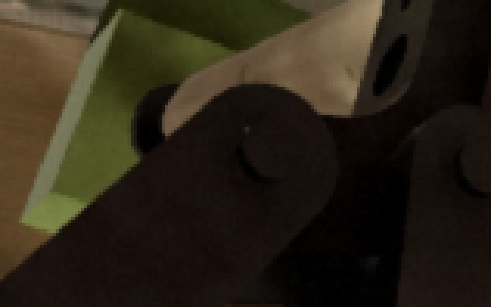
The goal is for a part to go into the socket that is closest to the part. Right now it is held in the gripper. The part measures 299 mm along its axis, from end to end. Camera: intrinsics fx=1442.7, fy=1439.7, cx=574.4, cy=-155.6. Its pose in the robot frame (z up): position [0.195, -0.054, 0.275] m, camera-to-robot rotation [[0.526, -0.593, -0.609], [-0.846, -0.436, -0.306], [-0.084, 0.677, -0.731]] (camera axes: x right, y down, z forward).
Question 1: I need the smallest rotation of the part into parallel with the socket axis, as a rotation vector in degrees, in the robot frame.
[0, 6, 2]
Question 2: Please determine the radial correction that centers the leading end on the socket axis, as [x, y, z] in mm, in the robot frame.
[-0.6, 0.8, 2.0]
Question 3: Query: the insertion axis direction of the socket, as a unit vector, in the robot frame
[-0.96, 0.00, -0.29]
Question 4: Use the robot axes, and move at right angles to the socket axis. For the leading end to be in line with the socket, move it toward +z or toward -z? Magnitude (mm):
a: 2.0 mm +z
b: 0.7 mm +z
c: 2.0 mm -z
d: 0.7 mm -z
a
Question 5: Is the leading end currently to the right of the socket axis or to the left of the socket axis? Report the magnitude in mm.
1.3 mm right
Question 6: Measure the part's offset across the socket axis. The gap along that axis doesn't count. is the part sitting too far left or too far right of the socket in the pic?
too far right
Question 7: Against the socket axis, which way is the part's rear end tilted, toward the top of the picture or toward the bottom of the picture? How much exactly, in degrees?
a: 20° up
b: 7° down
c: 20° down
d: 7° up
b
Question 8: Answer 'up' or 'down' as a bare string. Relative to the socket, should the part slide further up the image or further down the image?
down
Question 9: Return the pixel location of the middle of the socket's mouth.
(188, 133)
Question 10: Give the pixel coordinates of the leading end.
(197, 124)
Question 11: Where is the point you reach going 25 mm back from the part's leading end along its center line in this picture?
(227, 111)
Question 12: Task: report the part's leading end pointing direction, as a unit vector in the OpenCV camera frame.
[-0.47, 0.26, 0.84]
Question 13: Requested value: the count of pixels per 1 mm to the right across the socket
4.5
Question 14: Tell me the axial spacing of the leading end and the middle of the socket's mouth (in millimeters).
2.0
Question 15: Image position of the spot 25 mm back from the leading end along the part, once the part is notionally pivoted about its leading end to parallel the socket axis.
(229, 98)
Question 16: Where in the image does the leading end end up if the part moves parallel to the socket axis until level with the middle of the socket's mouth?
(195, 126)
